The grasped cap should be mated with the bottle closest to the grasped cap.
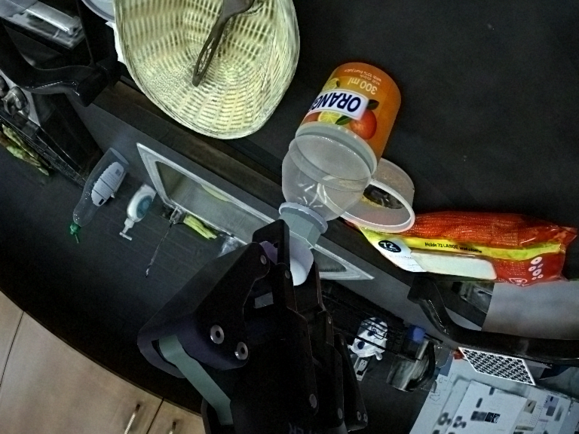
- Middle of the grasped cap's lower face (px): [286, 252]
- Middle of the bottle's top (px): [292, 238]
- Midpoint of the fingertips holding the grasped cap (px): [287, 247]
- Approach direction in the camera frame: [0.43, -0.85, 0.30]
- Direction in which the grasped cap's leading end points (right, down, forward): [0.35, -0.68, 0.65]
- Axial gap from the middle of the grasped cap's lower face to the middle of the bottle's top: 9.1 mm
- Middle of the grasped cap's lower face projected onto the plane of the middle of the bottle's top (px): [293, 239]
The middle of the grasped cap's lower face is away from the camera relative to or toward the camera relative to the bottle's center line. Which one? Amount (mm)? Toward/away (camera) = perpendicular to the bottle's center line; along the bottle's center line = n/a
Unclear from this view: somewhere between 5.0 mm toward and 6.0 mm away. I'd look again from closer, or from another side.
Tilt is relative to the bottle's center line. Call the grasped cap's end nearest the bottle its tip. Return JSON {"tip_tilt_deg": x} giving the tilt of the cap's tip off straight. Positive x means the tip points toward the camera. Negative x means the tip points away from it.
{"tip_tilt_deg": -23}
